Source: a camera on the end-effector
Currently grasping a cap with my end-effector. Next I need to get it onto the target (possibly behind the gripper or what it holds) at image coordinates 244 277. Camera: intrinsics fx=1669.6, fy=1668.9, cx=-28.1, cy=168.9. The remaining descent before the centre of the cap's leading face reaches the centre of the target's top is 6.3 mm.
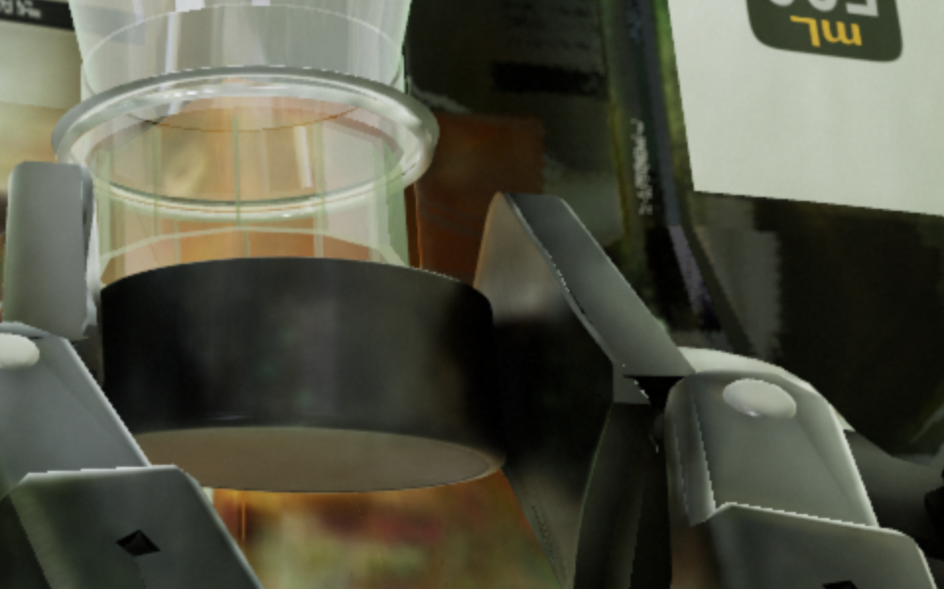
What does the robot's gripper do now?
Move the cap 4 mm to the left and 11 mm further from the camera. Then guide it straight on.
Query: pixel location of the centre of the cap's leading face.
(286, 306)
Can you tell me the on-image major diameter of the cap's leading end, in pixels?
403 px
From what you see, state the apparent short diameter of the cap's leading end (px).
95 px
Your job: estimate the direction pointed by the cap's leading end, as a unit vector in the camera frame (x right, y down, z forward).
[0.04, -0.95, 0.31]
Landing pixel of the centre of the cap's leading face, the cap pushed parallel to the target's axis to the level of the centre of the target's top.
(284, 245)
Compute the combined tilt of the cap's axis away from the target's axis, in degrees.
1.8°
